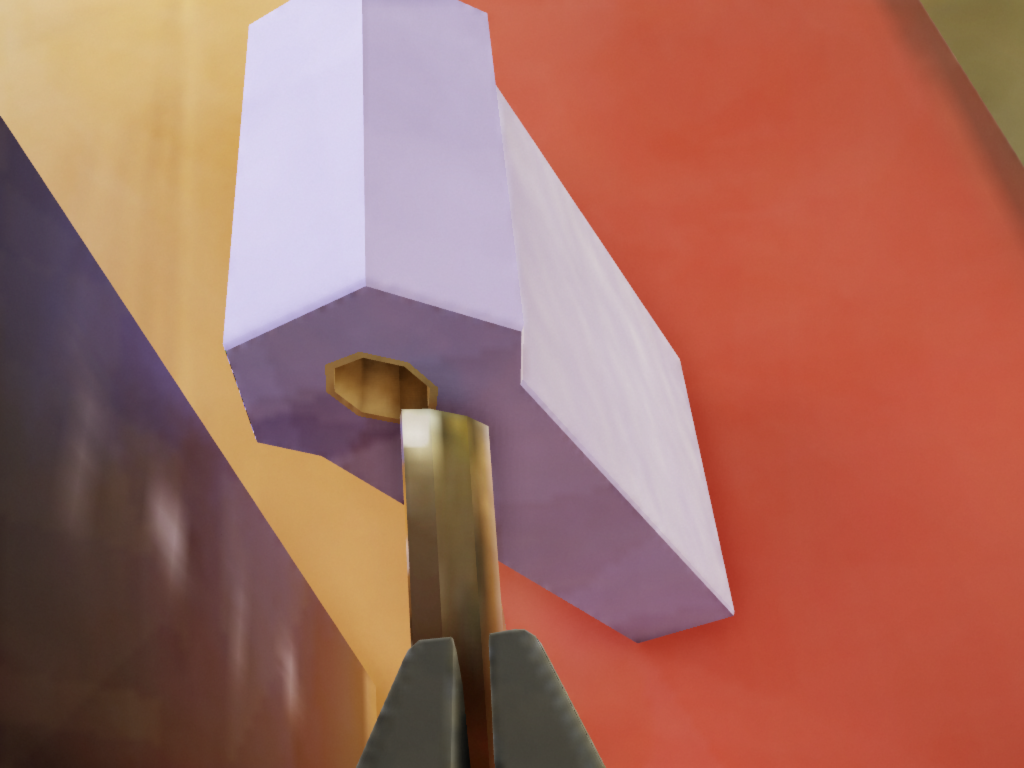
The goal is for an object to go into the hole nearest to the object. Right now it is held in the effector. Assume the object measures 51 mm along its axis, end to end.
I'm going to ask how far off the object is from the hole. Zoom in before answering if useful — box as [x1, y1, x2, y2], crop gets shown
[190, 288, 670, 768]
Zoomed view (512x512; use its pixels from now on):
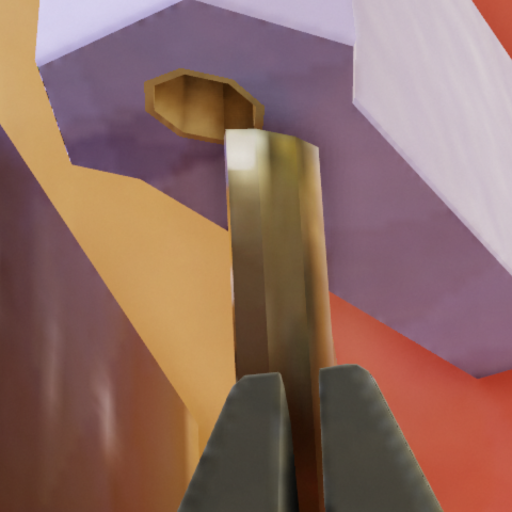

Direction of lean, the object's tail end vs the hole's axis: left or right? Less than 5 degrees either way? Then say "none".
none

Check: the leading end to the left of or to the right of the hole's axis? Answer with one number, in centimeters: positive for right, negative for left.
0.5

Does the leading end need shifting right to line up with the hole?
No

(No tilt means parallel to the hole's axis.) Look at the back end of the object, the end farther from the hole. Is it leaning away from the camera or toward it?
Away

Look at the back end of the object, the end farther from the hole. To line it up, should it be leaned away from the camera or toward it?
Toward it

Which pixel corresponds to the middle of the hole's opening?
[205, 108]

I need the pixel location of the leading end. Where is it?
[270, 135]

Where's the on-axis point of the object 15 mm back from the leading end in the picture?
[282, 323]

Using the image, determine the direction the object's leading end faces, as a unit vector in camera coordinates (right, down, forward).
[-0.08, -0.95, 0.29]

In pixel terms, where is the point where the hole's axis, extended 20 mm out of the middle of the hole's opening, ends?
[210, 337]

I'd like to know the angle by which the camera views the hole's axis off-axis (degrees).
55 degrees

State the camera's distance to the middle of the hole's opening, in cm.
9.6 cm

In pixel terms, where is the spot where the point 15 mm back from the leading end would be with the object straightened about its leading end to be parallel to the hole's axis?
[281, 306]
